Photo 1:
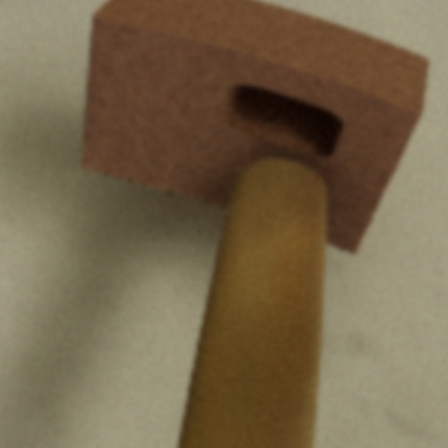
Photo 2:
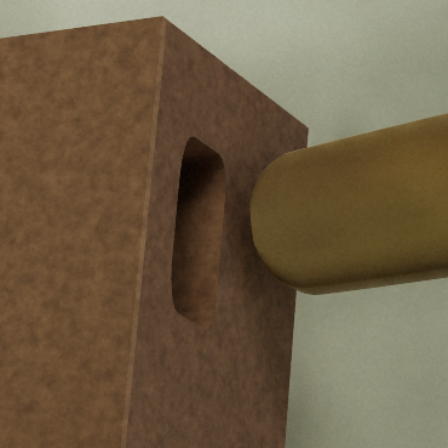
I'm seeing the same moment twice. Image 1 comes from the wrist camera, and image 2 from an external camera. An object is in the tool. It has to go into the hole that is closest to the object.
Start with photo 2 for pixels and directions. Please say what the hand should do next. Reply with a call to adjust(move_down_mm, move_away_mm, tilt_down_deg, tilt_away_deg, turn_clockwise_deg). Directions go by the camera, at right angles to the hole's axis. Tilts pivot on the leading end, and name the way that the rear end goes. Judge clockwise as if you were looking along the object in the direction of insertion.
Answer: adjust(-0.6, -12.9, 6, -8, 8)
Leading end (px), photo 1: [282, 173]
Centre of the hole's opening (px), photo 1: [282, 120]
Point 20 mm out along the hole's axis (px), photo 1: [262, 164]
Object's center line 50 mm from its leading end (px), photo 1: [261, 337]
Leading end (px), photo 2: [262, 231]
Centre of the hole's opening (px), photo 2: [198, 231]
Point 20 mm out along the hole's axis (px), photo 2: [325, 222]
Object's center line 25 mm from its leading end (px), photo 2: [426, 199]
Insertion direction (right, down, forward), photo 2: [-0.80, 0.10, 0.59]
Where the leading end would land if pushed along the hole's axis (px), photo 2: [240, 233]
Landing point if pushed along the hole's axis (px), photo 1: [285, 165]
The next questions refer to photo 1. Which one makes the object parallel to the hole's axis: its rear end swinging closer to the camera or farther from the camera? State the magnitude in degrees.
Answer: Closer, 4°
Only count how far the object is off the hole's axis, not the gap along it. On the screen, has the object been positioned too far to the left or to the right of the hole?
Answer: It has been positioned too far to the right.
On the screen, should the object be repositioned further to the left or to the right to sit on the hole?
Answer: It should be repositioned further to the left.
